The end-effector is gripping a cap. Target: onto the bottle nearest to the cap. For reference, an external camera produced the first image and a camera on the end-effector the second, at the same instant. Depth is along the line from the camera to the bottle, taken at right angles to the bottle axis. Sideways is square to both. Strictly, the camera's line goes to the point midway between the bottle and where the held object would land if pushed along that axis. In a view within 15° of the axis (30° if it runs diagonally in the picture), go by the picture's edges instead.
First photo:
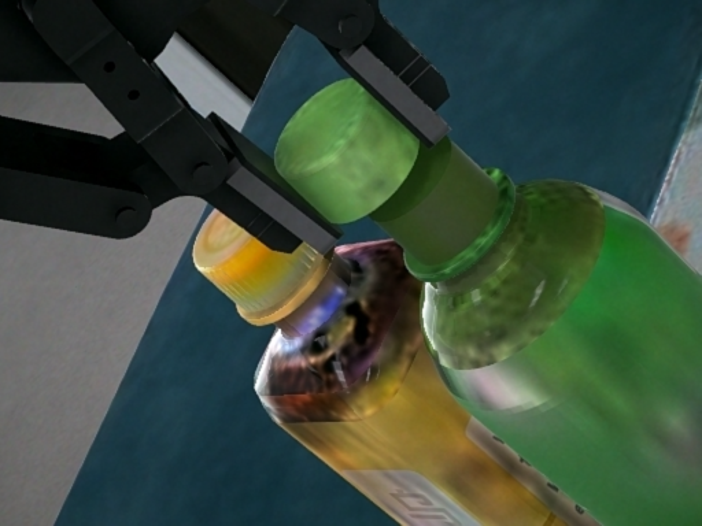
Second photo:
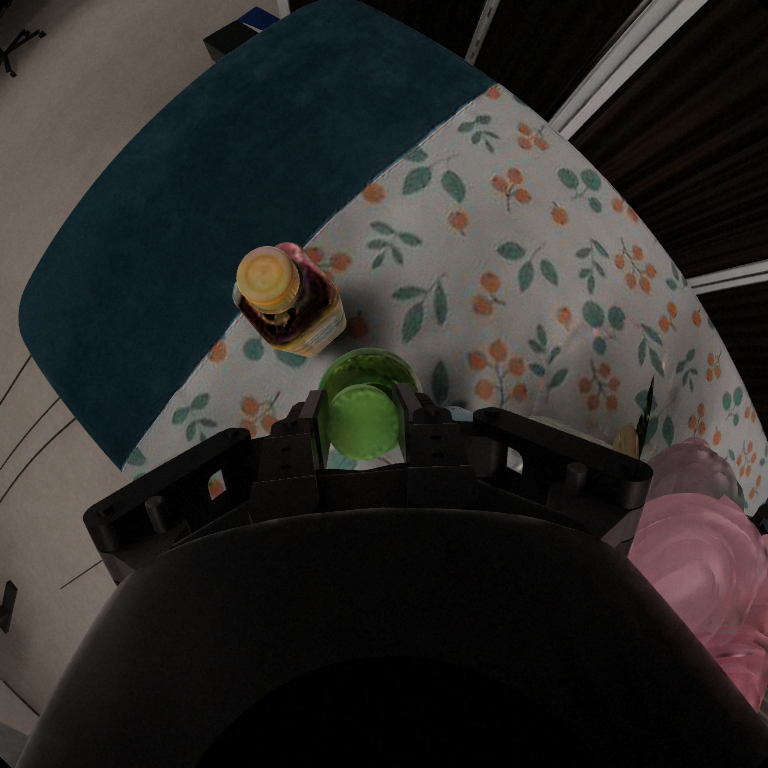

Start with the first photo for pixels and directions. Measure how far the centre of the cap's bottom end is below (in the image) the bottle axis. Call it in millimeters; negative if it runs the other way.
5.5
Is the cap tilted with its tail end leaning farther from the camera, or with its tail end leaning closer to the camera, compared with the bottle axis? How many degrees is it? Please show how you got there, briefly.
Leading end at (369, 173)
10 mm back along its center line: (342, 146)
If it were straight, that would be at (340, 147)
The difference has a component of 0.5 px closer to the camera
At about 1.95 px/mm, that's 0.5 / 1.95 = 0.3 mm
Its tail end leans asin(0.3 / 10) = 2° that way, so its leading end points farther from the camera
Final answer: Closer, 2°
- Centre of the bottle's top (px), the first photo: (408, 176)
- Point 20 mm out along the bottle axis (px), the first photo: (351, 124)
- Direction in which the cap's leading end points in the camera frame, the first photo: [0.63, 0.59, 0.50]
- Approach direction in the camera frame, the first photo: [0.66, 0.58, 0.48]
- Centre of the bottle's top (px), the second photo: (373, 412)
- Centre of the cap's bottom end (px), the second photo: (361, 418)
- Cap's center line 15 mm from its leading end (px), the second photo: (362, 424)
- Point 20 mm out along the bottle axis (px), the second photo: (374, 418)
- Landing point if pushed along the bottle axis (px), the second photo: (361, 415)
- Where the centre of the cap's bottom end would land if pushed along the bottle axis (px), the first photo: (392, 194)
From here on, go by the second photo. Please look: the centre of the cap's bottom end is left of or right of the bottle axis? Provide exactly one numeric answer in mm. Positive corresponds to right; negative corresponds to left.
-5.3
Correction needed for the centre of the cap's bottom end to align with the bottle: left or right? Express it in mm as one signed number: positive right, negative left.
5.3
